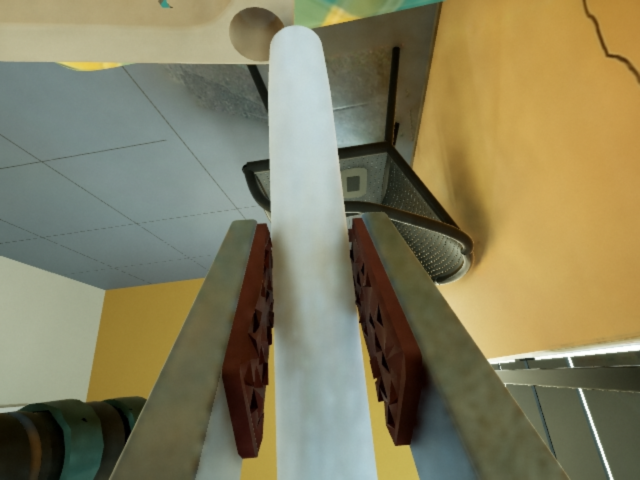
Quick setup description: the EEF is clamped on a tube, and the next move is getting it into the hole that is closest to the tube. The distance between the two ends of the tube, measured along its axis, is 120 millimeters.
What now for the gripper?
Tilt the tube's tail end 2 deg toward the camera, pivoting on its leading end. Shift the tube 10.7 mm left and 1.2 mm toward the camera. Then push it straight in.

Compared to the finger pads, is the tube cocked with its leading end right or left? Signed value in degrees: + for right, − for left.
0
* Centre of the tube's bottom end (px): (296, 49)
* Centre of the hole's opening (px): (258, 36)
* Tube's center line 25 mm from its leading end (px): (301, 118)
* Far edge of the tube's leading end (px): (295, 70)
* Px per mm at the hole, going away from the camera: 3.3
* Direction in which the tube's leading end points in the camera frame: [-0.08, -0.93, 0.35]
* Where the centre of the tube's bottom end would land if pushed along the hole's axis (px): (295, 40)
